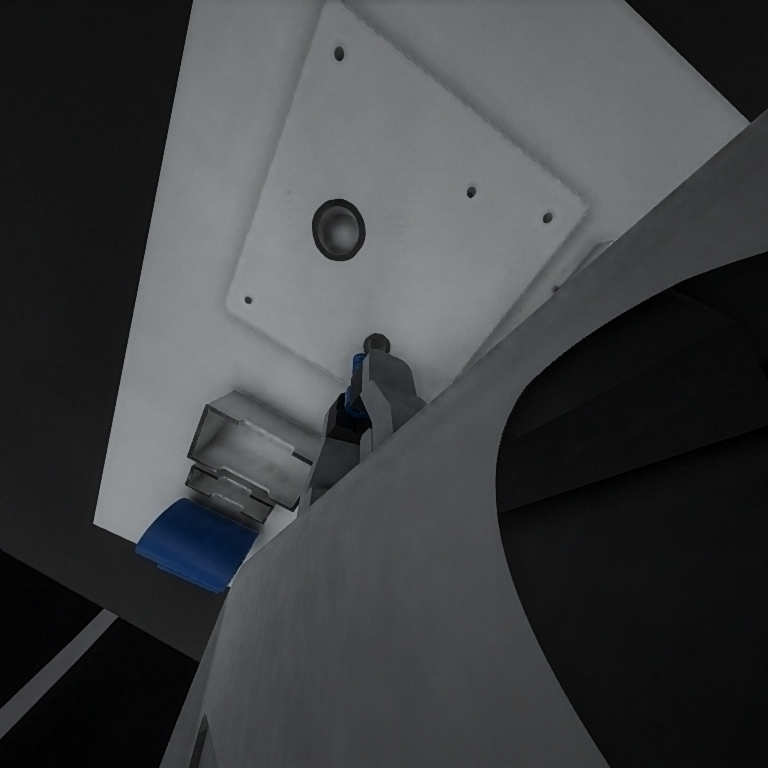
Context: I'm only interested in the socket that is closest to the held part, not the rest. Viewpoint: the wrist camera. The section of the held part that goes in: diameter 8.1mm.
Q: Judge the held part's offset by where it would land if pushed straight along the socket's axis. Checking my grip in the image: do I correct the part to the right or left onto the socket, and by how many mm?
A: Right, 6.6 mm
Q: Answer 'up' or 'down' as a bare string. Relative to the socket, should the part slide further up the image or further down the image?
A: up
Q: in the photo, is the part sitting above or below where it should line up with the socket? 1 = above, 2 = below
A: 2
